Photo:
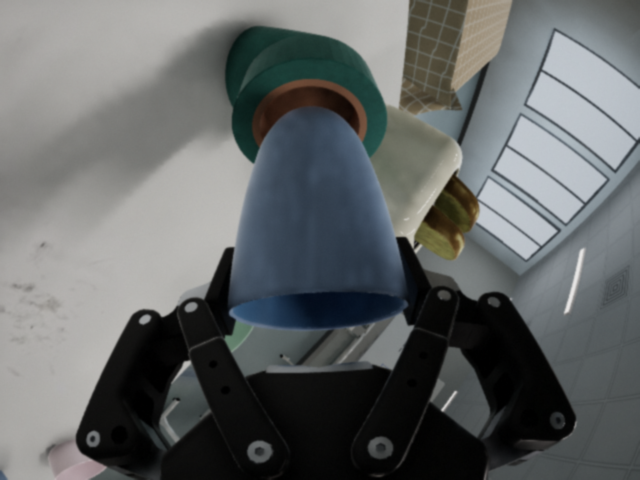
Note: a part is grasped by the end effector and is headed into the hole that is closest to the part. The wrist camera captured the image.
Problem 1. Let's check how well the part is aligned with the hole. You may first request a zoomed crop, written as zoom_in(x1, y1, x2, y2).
zoom_in(150, 0, 540, 390)
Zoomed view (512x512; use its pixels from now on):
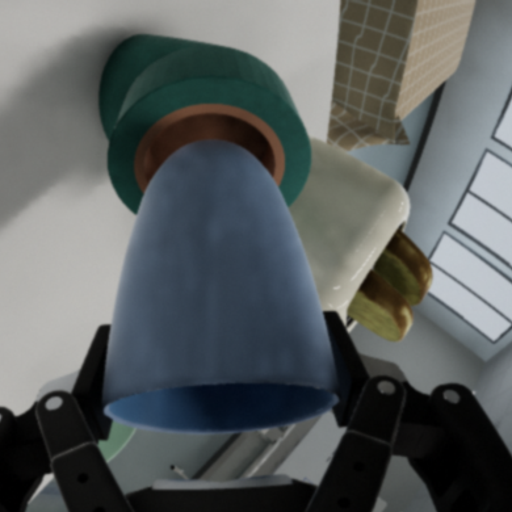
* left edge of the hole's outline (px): (144, 174)
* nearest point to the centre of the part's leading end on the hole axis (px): (210, 176)
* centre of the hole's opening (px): (209, 170)
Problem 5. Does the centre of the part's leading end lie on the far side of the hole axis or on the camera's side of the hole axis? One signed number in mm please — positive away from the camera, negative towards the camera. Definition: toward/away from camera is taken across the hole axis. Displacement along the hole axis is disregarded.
0.9
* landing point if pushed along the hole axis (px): (210, 171)
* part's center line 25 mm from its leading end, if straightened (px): (212, 213)
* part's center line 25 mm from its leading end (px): (212, 215)
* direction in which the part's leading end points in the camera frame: [-0.05, -0.89, 0.46]
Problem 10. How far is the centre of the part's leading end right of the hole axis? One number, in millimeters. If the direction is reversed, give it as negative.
0.4
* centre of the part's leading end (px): (210, 178)
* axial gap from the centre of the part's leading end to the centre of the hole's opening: 5.4 mm
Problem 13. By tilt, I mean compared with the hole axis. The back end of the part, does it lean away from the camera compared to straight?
Yes
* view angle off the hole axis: 36.6°
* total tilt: 3.1°
